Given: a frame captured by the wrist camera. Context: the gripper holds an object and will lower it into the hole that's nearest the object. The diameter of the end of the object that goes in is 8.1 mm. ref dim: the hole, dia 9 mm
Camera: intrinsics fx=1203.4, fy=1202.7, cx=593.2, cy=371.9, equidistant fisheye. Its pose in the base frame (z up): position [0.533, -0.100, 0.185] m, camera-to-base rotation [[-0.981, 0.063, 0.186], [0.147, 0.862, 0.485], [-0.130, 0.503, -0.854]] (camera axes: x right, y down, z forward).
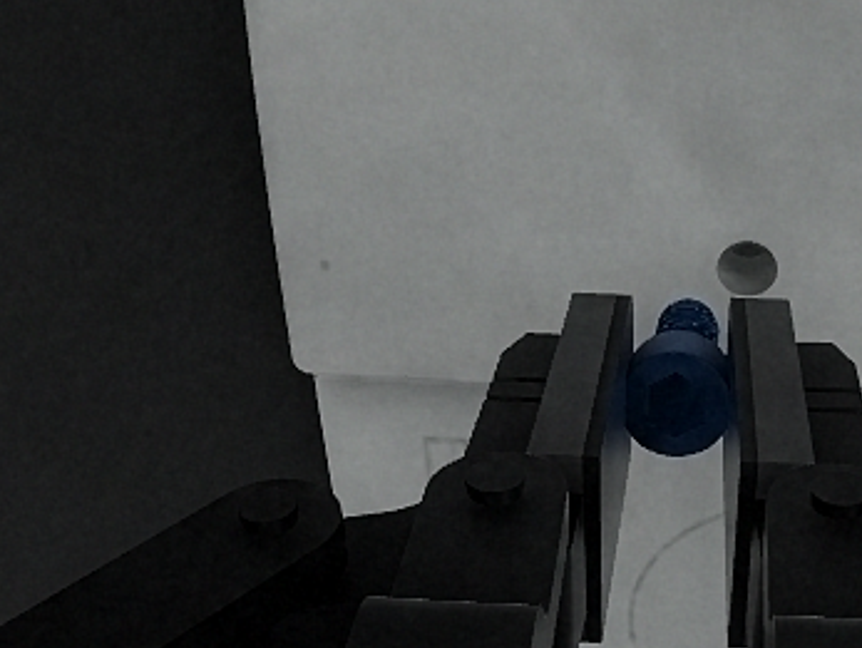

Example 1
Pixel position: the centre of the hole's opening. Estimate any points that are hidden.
x=746, y=269
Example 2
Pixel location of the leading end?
x=688, y=328
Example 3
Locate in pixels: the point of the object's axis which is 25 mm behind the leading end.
x=677, y=395
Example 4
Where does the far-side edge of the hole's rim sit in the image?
x=744, y=296
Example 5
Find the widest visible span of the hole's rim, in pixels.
59 px
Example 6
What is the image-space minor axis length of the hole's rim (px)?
54 px
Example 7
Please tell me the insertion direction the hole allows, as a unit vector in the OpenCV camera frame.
[0.13, -0.50, 0.85]
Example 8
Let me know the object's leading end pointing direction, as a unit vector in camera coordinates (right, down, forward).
[0.12, -0.34, 0.93]
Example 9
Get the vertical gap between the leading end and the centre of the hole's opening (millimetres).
24.4 mm
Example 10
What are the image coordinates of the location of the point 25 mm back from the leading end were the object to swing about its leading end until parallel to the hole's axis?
x=674, y=431
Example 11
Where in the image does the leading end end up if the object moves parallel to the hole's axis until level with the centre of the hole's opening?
x=698, y=251
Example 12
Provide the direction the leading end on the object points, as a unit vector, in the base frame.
[0.03, 0.18, -0.98]
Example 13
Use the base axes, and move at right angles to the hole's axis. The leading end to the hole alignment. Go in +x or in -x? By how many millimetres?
-x, 7.0 mm
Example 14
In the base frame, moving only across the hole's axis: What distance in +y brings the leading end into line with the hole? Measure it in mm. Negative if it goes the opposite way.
3.6
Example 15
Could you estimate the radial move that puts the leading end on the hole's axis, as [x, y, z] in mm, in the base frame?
[-7.0, 3.6, 0.0]
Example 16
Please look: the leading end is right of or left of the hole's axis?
Left
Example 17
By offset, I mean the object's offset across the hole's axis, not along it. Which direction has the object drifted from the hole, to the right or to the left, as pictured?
It has drifted to the left.
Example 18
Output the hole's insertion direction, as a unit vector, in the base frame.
[0.00, 0.00, -1.00]
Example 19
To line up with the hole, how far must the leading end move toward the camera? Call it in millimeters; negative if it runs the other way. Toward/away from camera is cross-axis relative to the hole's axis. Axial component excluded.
-2.3
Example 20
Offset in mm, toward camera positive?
2.3 mm
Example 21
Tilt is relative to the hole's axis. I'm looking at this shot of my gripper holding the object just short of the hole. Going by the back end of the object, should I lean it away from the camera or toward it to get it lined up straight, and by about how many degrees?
Away from the camera, 10°
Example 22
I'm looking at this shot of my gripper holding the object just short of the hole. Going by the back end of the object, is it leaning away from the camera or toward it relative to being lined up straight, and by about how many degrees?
Toward the camera, 10°
